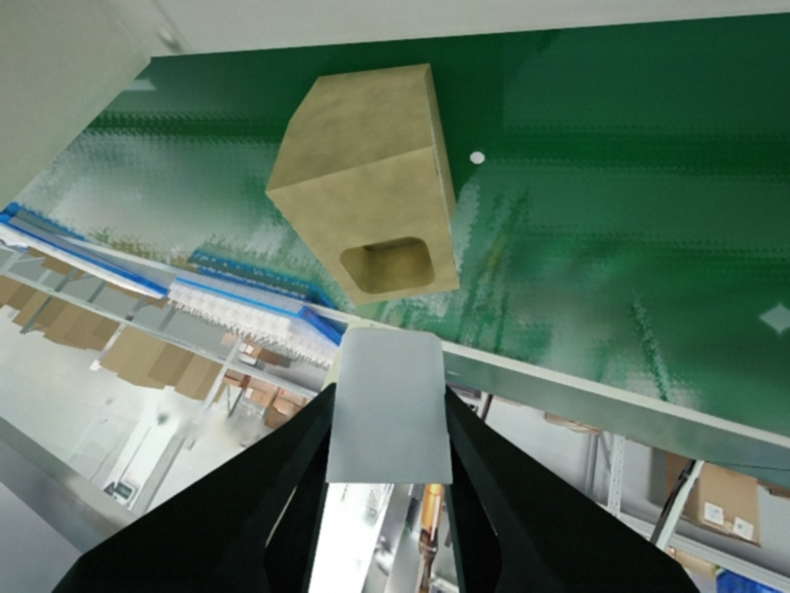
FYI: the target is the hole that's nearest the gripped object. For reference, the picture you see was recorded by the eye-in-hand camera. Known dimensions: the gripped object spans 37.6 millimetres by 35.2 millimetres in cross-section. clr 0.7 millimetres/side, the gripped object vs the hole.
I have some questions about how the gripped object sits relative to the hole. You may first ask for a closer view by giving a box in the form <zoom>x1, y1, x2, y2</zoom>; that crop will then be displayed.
<zoom>150, 40, 580, 470</zoom>
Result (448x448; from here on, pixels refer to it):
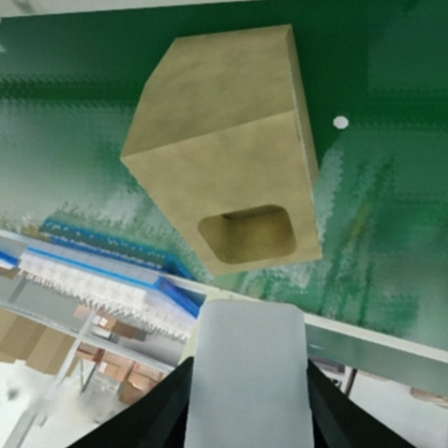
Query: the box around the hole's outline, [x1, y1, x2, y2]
[198, 205, 297, 263]
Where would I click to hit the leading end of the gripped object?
[248, 317]
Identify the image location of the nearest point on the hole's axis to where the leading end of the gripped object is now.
[249, 312]
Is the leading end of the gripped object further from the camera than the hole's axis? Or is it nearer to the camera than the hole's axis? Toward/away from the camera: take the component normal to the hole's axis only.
Further
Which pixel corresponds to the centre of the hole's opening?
[249, 238]
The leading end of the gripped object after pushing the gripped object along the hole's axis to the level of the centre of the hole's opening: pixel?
[249, 245]
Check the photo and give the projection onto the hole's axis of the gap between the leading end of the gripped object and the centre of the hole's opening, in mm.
35.4 mm
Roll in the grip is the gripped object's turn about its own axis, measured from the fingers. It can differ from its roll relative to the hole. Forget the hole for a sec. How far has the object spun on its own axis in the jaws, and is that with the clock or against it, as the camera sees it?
8 degrees with the clock
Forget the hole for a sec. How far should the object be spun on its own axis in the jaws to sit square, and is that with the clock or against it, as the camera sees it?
8 degrees against the clock
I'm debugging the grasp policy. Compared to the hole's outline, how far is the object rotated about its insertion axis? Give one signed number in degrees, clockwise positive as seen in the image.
25°
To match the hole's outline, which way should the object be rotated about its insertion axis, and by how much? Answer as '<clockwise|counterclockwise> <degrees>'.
counterclockwise 25
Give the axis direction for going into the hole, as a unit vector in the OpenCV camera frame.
[-0.01, -0.85, 0.53]
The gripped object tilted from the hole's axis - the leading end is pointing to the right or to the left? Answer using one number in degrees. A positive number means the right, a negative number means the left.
1
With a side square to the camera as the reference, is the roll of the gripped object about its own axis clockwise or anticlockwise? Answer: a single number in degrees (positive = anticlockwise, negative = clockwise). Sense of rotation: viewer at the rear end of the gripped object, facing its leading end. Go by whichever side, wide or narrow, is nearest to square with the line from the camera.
-7
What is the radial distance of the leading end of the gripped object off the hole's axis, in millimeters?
5.0 mm
